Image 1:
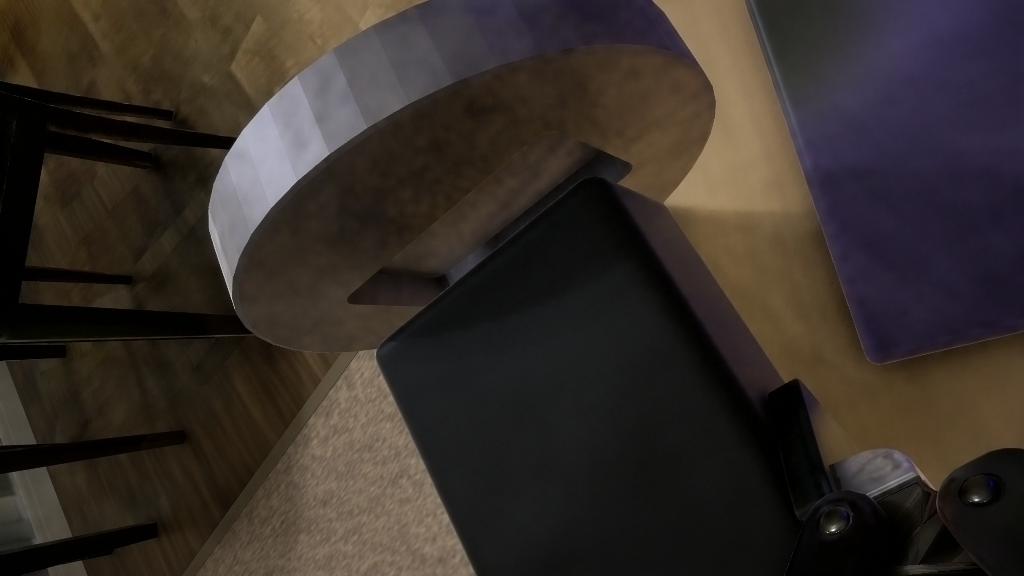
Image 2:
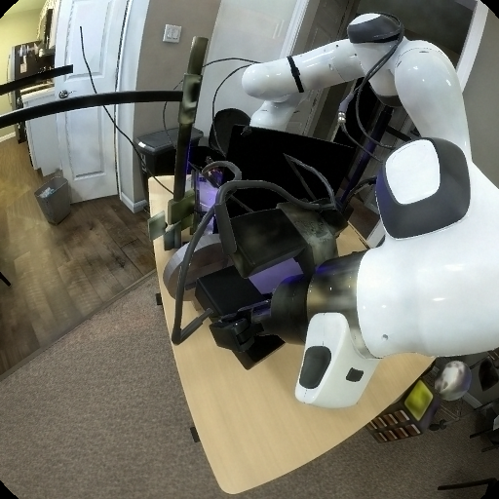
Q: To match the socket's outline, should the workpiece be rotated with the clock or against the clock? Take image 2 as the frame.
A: against

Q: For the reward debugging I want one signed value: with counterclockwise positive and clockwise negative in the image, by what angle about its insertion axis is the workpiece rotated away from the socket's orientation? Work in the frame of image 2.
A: -3°

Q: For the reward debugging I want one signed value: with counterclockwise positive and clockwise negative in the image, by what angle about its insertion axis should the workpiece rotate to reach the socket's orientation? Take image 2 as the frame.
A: 3°

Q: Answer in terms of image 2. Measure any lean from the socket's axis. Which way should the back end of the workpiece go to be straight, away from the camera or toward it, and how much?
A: Toward the camera, 3 degrees.

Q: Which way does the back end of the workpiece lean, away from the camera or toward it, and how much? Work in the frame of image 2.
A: Away from the camera, 3 degrees.

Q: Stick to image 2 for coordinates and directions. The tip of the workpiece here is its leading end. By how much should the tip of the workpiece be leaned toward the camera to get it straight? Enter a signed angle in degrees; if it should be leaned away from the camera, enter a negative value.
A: -3°

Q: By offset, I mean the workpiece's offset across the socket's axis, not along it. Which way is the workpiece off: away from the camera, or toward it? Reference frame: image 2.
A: toward

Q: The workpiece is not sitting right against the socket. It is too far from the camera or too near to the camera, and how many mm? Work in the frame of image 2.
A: Too near to the camera, by 3.1 mm.

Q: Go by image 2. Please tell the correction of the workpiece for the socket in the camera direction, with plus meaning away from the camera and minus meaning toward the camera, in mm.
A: +3.1 mm

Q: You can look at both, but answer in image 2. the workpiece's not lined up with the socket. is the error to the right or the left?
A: to the right

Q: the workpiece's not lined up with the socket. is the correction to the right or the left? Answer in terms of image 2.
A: to the left

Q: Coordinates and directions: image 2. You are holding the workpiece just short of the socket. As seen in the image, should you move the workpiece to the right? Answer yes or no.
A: No
